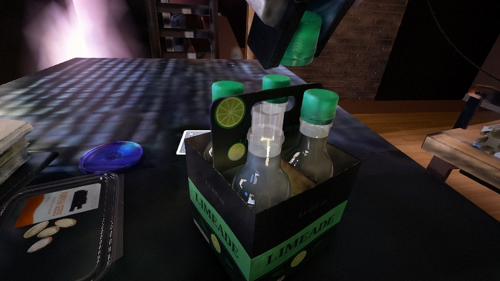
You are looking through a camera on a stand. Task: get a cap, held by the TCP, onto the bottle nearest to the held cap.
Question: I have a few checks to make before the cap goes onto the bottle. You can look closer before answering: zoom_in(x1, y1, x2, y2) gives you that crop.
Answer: zoom_in(220, 0, 370, 150)
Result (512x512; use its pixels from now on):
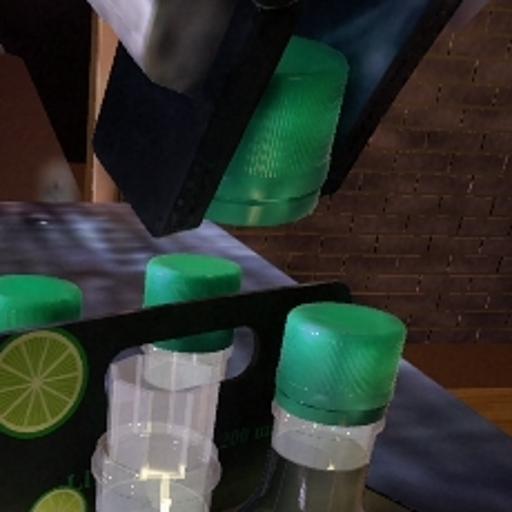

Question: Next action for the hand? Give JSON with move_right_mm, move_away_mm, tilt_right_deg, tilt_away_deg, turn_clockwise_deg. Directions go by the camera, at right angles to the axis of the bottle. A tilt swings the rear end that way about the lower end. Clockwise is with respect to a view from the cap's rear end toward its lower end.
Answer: {"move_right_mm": -9.3, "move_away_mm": 3.3, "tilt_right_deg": -2, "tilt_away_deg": 13, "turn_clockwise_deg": 0}
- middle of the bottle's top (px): (163, 373)
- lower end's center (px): (237, 192)
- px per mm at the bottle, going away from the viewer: 2.0
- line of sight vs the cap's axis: 68.5 degrees
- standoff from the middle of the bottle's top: 33.4 mm
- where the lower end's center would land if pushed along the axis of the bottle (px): (213, 384)
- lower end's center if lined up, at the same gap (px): (180, 185)
